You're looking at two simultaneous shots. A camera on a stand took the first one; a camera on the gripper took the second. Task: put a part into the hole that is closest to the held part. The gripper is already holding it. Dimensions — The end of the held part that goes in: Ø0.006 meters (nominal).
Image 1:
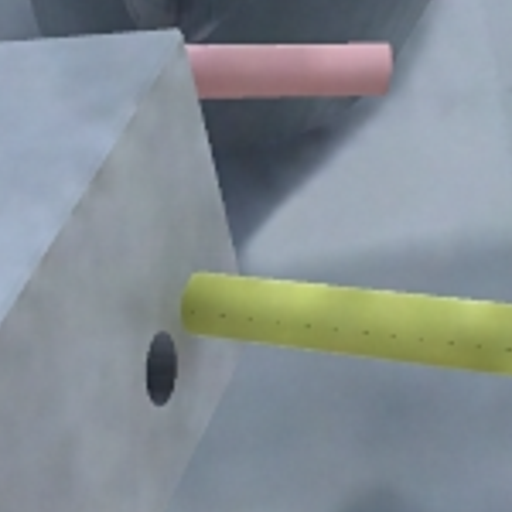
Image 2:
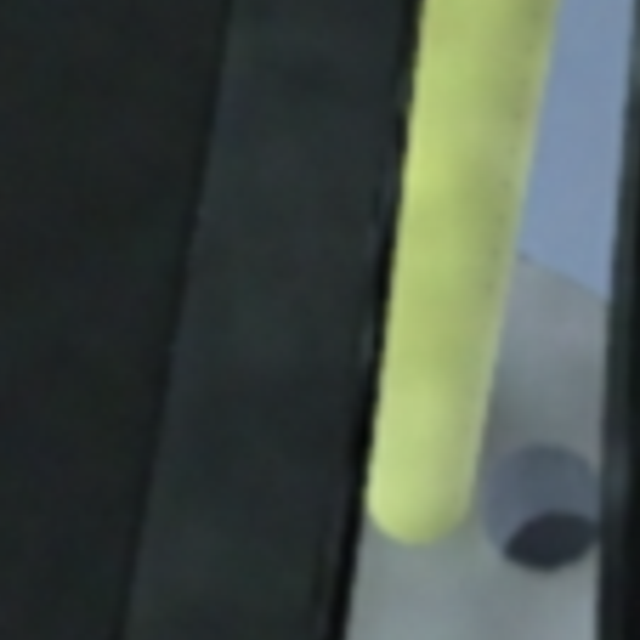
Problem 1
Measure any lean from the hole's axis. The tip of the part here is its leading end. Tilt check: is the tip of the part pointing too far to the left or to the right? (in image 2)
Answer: left

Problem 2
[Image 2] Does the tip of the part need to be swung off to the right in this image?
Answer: Yes.

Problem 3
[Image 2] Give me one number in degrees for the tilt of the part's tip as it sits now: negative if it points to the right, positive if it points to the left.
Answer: +6°

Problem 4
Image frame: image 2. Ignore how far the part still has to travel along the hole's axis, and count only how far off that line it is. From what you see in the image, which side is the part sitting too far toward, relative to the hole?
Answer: The left

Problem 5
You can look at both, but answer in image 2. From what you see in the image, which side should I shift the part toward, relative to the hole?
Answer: The right

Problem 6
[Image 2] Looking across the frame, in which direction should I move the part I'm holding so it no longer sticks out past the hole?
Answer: To the right.

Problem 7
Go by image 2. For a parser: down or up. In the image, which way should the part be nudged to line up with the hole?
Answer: down

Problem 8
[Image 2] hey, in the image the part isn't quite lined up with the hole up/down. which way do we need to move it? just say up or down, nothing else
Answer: down

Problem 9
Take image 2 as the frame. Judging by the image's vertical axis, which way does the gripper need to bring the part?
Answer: Down

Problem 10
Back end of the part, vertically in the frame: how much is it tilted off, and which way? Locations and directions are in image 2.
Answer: 3°, down

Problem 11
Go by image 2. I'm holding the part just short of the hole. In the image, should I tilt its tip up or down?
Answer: Down
